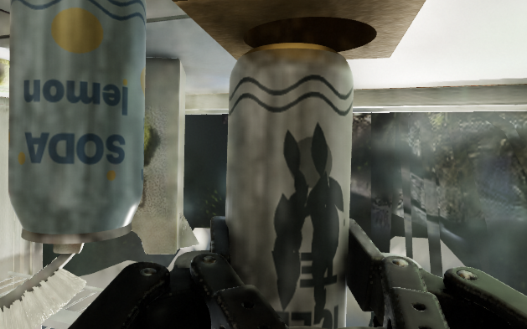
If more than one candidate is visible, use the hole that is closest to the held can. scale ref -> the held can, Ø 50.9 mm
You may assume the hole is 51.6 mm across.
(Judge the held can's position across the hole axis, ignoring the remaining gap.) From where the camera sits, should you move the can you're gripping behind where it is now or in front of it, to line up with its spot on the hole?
In front
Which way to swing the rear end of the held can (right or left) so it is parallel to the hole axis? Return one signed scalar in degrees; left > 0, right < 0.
-0.3
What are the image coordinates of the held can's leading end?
(290, 55)
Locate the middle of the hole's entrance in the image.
(307, 39)
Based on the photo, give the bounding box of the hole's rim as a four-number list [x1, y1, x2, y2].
[243, 16, 376, 54]
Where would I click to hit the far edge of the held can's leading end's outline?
(291, 66)
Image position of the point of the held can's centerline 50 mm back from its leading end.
(287, 174)
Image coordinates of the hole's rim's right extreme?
(375, 37)
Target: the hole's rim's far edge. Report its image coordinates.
(306, 55)
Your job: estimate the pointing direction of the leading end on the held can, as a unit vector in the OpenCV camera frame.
[0.03, -1.00, -0.01]
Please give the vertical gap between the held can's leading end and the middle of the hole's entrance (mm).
4.8 mm
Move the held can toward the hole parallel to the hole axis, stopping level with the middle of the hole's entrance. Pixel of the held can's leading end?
(291, 43)
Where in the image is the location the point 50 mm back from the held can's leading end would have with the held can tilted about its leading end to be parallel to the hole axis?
(287, 174)
